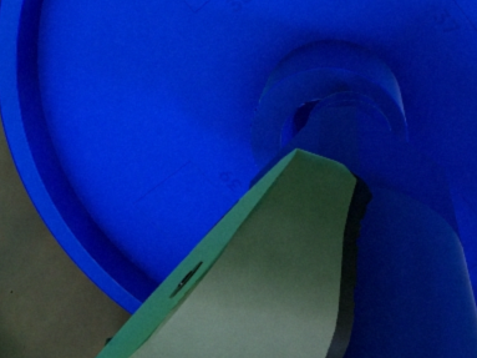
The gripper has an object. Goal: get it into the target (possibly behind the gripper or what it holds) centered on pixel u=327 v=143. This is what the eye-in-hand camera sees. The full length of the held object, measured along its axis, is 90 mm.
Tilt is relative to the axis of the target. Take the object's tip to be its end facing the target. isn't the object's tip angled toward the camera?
yes
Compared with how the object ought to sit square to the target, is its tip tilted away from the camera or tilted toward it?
Toward it
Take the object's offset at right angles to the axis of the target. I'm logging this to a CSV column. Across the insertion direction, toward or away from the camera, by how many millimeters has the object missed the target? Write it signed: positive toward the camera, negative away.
11
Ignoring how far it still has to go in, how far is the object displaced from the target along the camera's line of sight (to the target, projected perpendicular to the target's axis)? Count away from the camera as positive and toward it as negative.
-11 mm
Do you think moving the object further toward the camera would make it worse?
Yes
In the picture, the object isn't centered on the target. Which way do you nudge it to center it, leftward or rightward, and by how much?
Leftward, 5 mm
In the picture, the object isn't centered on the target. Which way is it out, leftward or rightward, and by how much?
Rightward, 5 mm
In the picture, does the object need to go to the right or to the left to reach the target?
It needs to go to the left.
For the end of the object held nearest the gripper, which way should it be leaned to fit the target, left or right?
left
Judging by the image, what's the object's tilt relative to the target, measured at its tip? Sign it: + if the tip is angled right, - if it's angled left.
-2°
